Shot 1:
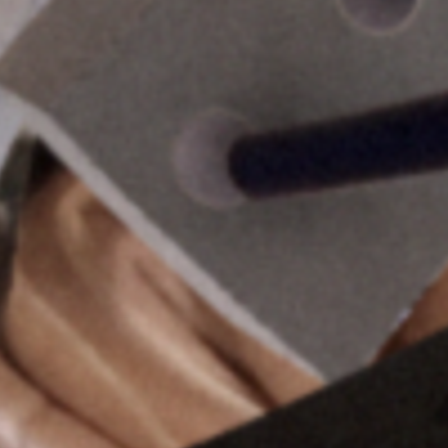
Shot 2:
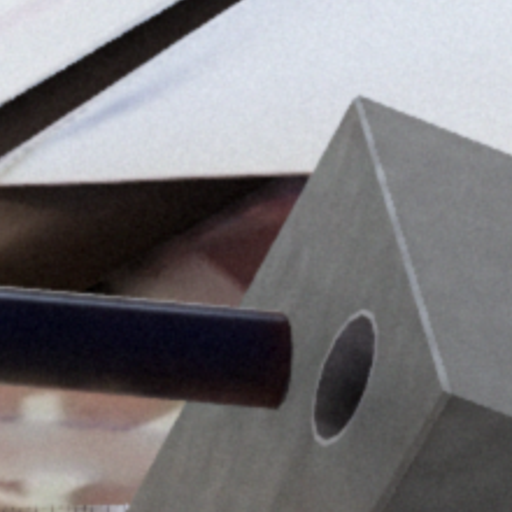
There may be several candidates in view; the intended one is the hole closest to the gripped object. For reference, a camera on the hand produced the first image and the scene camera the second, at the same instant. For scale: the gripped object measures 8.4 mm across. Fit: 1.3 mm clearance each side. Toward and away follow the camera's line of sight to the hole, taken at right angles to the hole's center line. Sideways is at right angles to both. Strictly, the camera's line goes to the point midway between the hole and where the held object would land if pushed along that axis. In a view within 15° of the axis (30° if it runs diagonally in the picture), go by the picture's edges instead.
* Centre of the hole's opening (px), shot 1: [219, 158]
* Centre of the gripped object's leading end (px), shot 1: [255, 167]
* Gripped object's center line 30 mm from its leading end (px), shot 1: [407, 140]
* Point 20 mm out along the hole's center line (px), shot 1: [278, 183]
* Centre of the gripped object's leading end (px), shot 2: [284, 360]
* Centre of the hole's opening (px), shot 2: [344, 377]
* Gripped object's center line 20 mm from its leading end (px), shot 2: [53, 340]
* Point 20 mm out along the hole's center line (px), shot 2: [130, 296]
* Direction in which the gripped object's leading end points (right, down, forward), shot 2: [1.00, 0.09, 0.00]
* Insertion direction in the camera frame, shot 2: [0.92, 0.37, 0.11]
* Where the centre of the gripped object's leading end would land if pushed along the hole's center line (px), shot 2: [330, 378]
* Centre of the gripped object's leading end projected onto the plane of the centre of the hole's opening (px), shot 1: [243, 162]

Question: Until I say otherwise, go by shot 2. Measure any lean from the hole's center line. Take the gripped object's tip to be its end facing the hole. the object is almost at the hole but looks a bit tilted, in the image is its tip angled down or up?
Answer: its tip is angled up.

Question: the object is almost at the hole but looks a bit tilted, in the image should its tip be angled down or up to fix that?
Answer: its tip should be angled down.

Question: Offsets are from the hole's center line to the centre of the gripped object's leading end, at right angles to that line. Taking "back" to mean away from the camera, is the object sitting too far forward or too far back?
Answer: too far back

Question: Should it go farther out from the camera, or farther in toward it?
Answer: Farther in toward the camera, 2.9 mm.

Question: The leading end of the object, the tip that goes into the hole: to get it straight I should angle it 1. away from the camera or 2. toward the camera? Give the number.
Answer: 1

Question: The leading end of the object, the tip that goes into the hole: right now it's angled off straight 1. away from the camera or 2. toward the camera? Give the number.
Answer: 2
